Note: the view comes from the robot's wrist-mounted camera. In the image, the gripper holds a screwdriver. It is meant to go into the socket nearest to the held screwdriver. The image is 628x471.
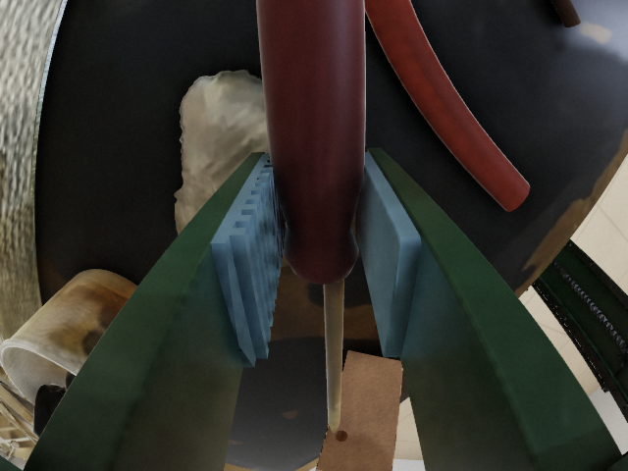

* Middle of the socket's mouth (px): [341, 435]
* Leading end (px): [333, 431]
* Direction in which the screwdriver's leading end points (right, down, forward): [0.05, 0.84, 0.54]
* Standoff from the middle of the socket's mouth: 5.4 mm
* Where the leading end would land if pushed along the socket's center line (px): [332, 435]
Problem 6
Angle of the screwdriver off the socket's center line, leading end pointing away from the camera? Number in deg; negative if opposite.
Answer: 5.8
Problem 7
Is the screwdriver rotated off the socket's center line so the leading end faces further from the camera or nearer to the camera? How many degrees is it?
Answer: 5.8° further
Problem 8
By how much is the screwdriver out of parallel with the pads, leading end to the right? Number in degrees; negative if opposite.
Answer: 0.8
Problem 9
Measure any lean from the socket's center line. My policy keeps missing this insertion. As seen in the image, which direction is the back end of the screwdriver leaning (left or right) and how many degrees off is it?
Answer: Left, 6.7 degrees
